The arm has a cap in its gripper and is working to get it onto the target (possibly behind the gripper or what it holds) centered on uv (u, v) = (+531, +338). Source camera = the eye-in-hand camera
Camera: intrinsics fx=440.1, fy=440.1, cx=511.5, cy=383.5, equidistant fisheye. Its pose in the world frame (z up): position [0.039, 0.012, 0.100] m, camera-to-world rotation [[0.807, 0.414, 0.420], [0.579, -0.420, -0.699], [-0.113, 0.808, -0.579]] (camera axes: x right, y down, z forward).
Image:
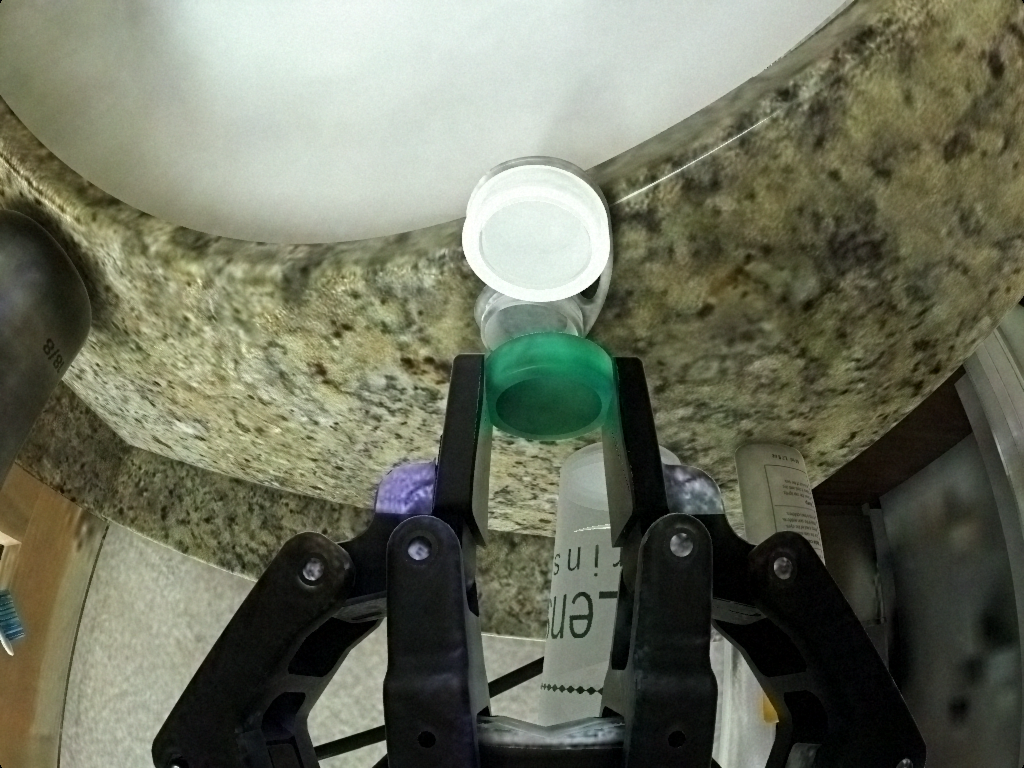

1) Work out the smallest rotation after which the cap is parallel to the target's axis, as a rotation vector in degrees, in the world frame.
[3, -3, 0]
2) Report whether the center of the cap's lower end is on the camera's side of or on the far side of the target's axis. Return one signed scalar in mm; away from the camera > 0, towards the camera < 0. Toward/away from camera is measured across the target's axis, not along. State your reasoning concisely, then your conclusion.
Leading end at (548, 376), target at (531, 338)
Gap along the axis ≈ 14.4 mm
Pushed straight on, it lands at (551, 330)
Its miss has a component of 9.9 px towards the camera
Scale that way ≈ 2.61 px/mm
Offset = 9.9 / 2.61 = 3.8 mm
So: -3.8
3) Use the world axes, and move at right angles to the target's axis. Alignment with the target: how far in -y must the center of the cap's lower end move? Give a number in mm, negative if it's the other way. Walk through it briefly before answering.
Move right ≈ -5.1 mm, along [0.82, 0.57, 0.00]
Move away from the camera ≈ 3.8 mm, along [0.57, -0.82, 0.00]
y: -5.1 × 0.57 + 3.8 × -0.82 = -6.0 mm
So: 6.0
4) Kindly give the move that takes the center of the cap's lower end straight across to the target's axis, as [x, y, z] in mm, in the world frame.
[-2.0, -6.0, 0.0]
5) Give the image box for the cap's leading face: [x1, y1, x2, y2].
[482, 331, 614, 411]
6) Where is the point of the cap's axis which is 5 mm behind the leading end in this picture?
(548, 393)
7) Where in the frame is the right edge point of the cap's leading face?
(612, 378)
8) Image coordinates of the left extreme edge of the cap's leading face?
(482, 374)
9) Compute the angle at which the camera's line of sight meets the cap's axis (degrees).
53
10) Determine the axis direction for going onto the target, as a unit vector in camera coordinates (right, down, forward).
[0.11, -0.81, 0.58]
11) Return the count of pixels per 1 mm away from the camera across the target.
2.5
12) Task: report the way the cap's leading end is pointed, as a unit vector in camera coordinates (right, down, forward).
[0.03, -0.80, 0.59]
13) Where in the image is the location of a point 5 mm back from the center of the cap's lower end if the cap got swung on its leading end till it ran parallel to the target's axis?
(546, 393)
